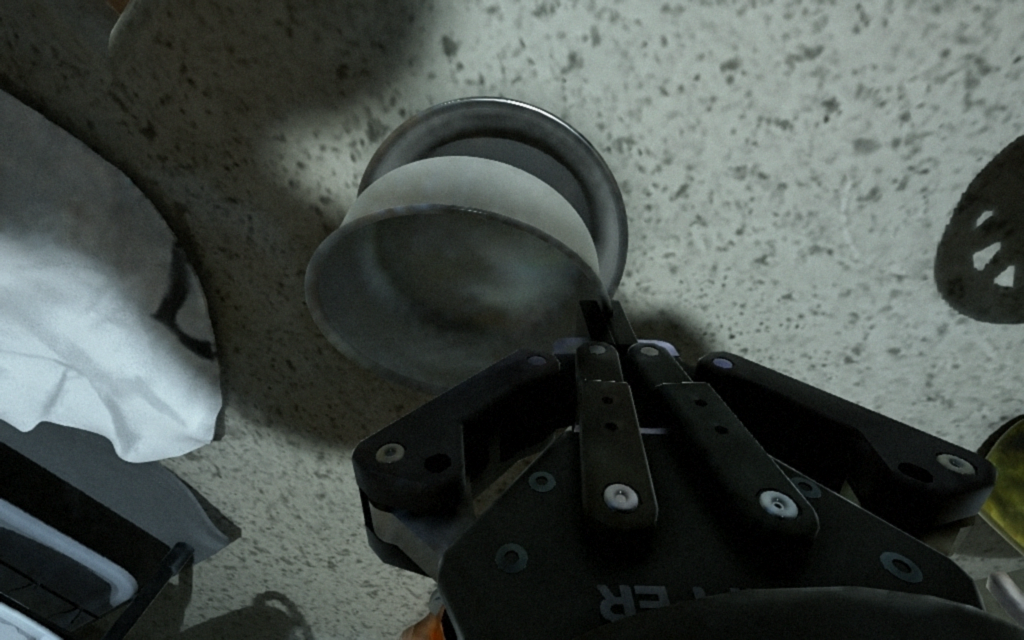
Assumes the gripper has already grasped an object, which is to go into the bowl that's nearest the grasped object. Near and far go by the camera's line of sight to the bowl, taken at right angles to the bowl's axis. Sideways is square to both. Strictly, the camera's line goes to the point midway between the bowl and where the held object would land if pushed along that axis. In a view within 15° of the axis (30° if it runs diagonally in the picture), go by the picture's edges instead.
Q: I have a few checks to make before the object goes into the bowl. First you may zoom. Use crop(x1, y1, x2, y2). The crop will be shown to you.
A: crop(110, 0, 680, 570)
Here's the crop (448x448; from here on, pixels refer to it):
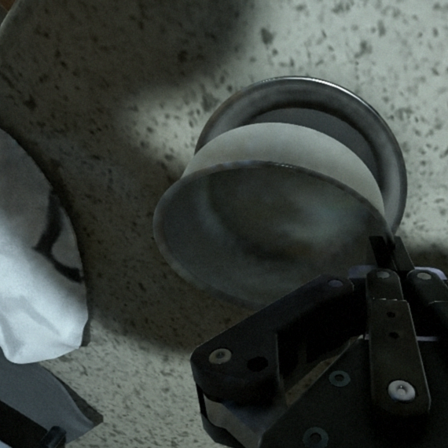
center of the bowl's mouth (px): [297, 196]

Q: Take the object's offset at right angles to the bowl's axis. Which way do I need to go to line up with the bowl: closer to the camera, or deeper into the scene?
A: Deeper into the scene.

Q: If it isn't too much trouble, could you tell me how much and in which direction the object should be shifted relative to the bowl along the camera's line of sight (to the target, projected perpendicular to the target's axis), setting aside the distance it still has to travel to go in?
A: 5.8 mm away from the camera
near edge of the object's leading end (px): [320, 132]
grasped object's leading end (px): [286, 198]
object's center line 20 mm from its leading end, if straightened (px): [279, 212]
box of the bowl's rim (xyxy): [196, 84, 401, 281]
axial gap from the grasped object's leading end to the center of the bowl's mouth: 23.6 mm

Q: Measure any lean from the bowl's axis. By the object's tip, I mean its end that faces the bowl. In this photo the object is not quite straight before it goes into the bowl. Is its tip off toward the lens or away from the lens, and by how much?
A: Toward the lens, 20°

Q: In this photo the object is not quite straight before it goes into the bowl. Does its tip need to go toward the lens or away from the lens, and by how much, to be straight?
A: Away from the lens, 20°

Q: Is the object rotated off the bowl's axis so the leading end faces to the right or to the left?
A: left

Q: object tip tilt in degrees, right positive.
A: -10
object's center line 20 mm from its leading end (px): [281, 225]
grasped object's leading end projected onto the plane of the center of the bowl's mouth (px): [292, 185]
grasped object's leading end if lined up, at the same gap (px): [291, 211]
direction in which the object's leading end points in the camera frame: [0.07, -0.78, 0.62]
